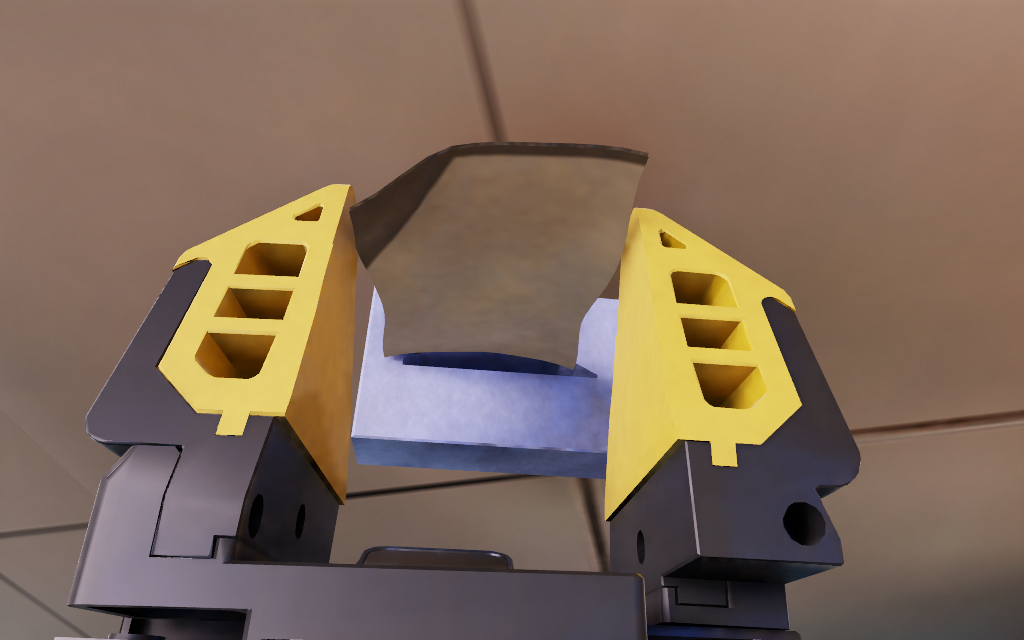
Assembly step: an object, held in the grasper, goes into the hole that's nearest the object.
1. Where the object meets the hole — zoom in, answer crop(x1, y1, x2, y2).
crop(270, 0, 750, 480)
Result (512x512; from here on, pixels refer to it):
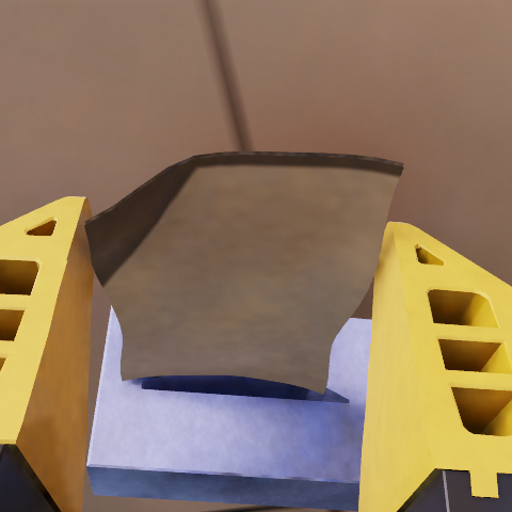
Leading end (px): (223, 380)
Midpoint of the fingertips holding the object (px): (237, 229)
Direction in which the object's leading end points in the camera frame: [-0.09, 0.39, 0.92]
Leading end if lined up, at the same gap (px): (246, 385)
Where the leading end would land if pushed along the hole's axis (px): (223, 381)

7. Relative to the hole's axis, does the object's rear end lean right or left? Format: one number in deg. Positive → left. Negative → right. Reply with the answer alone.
-1

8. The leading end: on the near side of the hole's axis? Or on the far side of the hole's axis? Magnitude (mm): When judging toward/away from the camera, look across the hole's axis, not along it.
Far side, 0.4 mm

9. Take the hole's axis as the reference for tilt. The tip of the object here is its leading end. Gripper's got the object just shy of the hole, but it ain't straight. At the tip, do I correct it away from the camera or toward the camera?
Toward

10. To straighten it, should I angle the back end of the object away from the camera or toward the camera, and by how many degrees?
Away from the camera, 8 degrees
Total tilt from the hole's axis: 8°
